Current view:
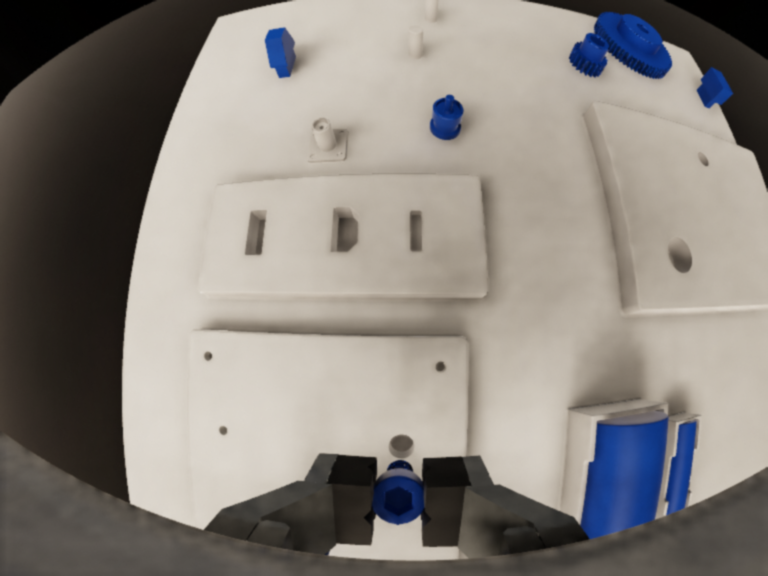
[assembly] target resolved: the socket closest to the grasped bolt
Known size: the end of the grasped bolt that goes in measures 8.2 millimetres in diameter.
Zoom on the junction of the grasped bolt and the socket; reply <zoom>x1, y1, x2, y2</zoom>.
<zoom>330, 410, 450, 530</zoom>
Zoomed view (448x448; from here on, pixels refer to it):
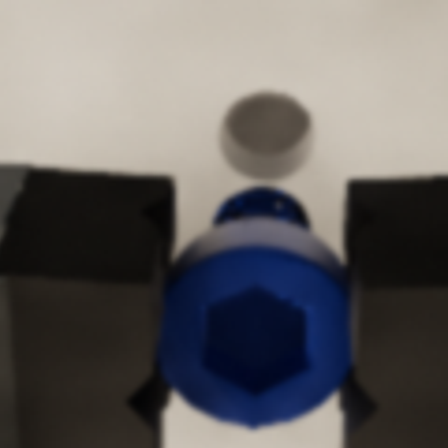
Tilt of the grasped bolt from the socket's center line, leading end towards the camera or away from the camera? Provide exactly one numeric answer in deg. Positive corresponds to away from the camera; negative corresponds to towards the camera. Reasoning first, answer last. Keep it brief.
If it were straight, the grasped bolt would be seen about 19° from end-on
It's seen about 15° from end-on
Its tail end leans 19 - 15 = 4° towards the camera, so its leading end points away from the camera
Answer: 4
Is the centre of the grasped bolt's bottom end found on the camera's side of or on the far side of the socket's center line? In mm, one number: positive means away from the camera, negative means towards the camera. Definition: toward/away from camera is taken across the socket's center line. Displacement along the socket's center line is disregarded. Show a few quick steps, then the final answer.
Leading end at (261, 231), socket at (267, 136)
Gap along the axis ≈ 17.2 mm
Pushed straight in, it lands at (262, 175)
Its miss has a component of 38.9 px away from the camera
Scale that way ≈ 9.76 px/mm
Offset = 38.9 / 9.76 = 4.0 mm
Answer: 4.0
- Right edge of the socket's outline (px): (314, 136)
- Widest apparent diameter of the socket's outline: 94 px
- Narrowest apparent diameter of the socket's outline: 87 px
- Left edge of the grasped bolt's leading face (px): (210, 230)
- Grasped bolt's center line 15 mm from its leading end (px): (258, 282)
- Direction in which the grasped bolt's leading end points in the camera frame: [0.06, 0.27, 0.96]
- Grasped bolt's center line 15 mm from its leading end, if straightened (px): (259, 295)
